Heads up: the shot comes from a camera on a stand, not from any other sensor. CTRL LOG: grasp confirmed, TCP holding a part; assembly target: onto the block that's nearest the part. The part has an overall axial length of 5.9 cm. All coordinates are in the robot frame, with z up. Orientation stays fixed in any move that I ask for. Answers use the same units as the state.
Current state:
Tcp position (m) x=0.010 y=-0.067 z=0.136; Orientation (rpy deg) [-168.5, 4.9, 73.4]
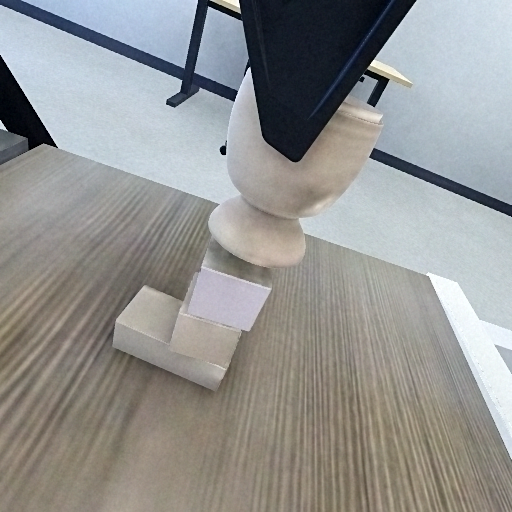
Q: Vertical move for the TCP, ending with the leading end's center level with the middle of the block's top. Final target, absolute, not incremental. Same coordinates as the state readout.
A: x=0.010 y=-0.067 z=0.124

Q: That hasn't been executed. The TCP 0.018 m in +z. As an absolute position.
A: x=0.010 y=-0.067 z=0.154
